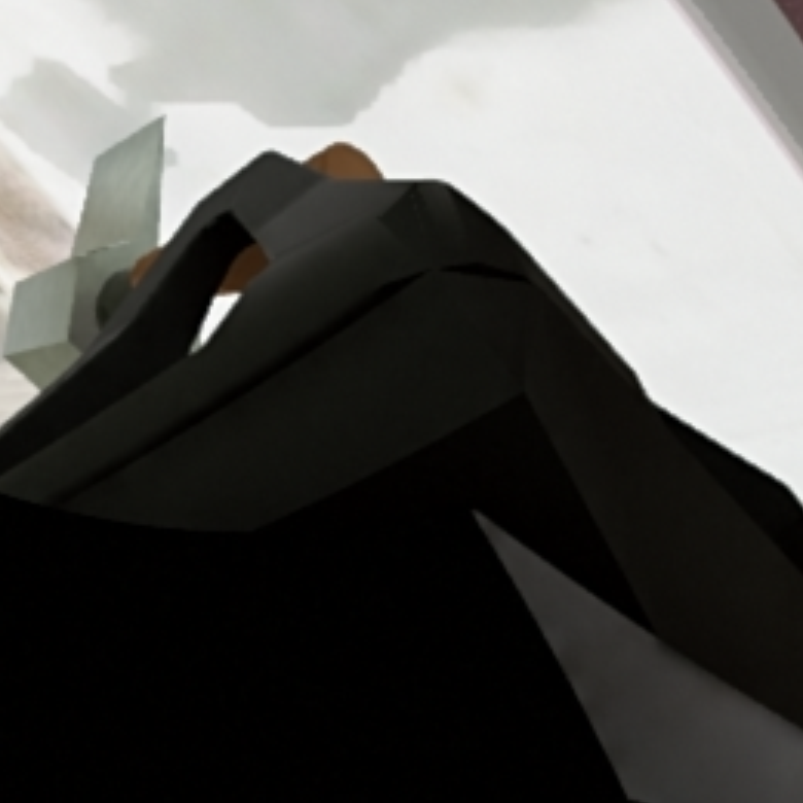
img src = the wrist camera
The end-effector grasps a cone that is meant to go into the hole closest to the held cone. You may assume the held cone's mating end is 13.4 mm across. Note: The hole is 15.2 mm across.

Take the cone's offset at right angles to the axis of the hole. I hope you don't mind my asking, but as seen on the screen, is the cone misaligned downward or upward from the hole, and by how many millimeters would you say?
Upward, 4 mm

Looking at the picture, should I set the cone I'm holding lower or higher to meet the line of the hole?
lower

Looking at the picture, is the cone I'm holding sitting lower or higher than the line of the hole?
higher

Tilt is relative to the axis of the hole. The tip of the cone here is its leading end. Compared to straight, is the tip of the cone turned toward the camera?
Yes

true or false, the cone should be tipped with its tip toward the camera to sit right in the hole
false
